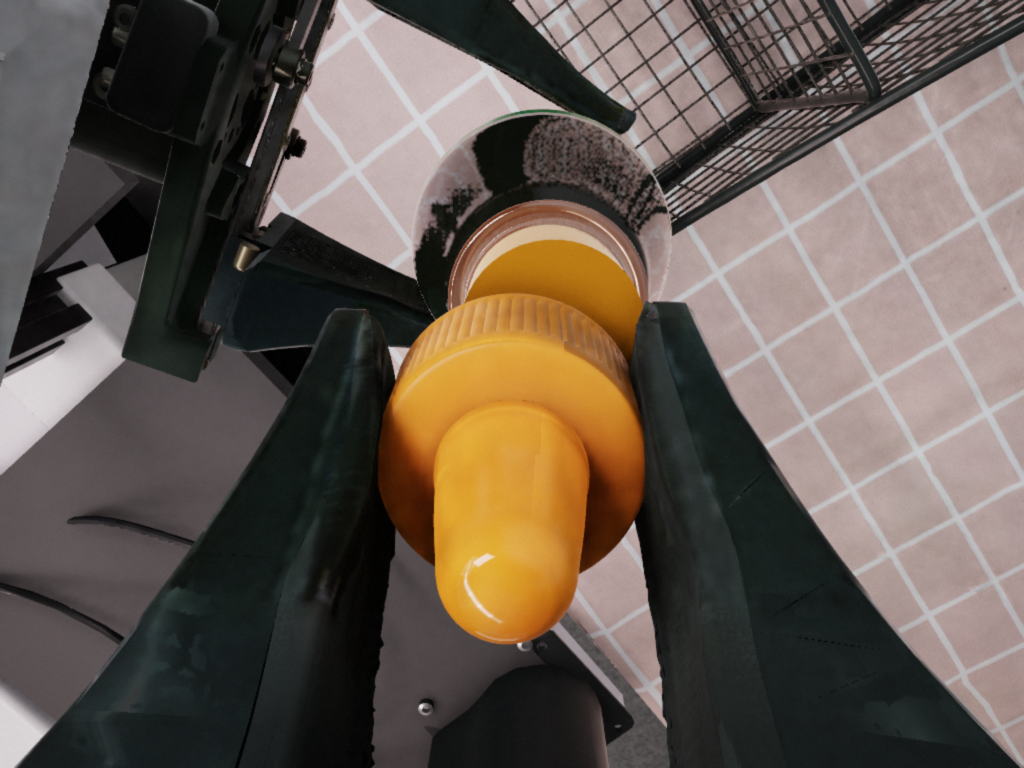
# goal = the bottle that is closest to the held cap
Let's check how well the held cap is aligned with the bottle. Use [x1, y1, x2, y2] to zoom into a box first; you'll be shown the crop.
[170, 60, 790, 680]
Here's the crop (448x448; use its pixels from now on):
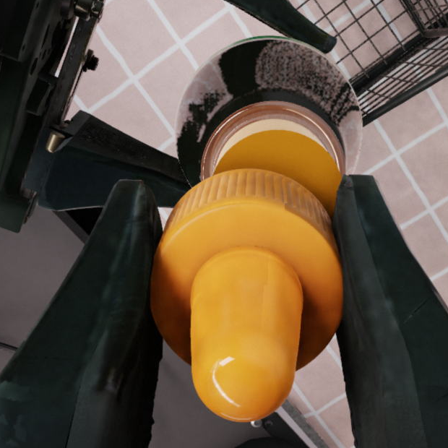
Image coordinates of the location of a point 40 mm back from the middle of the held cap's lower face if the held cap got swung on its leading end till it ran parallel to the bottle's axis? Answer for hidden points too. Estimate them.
(244, 374)
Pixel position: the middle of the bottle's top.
(276, 197)
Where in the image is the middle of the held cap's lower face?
(248, 254)
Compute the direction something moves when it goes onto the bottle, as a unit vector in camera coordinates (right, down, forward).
[0.02, -0.31, 0.95]
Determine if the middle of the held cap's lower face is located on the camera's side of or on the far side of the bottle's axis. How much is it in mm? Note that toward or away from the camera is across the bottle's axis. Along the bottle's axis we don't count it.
far side, 8 mm
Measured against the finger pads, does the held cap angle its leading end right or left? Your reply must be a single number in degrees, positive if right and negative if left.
0
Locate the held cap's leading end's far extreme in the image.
(251, 334)
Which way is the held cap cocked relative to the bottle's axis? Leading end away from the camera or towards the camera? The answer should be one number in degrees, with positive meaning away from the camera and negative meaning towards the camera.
1
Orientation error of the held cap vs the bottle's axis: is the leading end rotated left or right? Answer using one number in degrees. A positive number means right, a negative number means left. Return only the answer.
0
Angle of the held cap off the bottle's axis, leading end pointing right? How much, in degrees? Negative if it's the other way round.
0
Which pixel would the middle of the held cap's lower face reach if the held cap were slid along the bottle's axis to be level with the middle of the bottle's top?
(249, 240)
